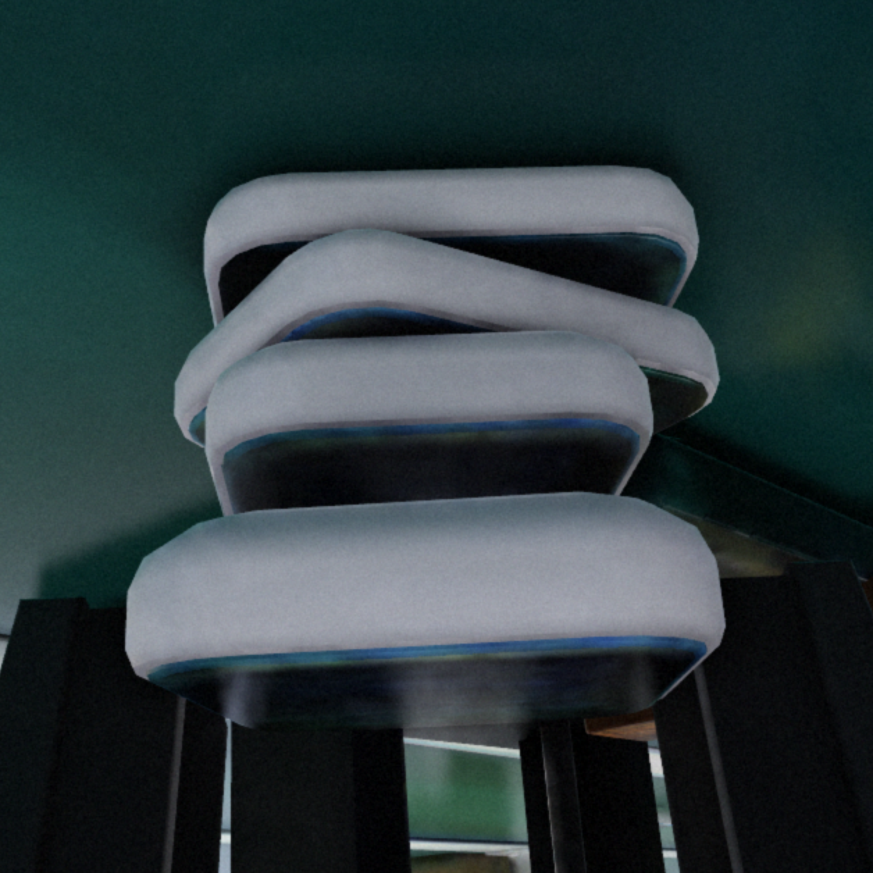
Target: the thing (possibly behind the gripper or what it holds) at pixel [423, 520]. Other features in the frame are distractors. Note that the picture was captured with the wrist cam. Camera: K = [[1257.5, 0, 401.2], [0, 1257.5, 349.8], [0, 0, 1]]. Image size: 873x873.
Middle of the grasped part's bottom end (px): (429, 555)
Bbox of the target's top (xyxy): [210, 420, 653, 591]
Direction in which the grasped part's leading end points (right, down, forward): [-0.04, -0.93, 0.37]
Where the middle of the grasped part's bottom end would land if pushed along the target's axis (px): (421, 445)
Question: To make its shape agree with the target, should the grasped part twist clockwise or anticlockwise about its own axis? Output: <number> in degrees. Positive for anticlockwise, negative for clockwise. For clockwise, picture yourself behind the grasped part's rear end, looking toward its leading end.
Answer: -6
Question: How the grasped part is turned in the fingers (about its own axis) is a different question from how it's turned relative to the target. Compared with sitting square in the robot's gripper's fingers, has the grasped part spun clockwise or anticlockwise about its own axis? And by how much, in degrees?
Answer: 3° anticlockwise
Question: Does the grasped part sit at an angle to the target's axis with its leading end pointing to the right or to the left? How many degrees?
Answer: 1° right
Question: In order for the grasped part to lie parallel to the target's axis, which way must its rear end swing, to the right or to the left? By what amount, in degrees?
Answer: 1° right
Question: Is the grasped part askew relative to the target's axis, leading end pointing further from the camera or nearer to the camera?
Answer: Nearer
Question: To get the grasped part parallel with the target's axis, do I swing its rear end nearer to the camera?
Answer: Yes
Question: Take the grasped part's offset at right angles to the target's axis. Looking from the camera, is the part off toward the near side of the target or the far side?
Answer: Near side
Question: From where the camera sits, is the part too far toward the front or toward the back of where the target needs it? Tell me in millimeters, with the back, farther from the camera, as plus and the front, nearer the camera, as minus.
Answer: -19.5 mm
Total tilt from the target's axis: 4°
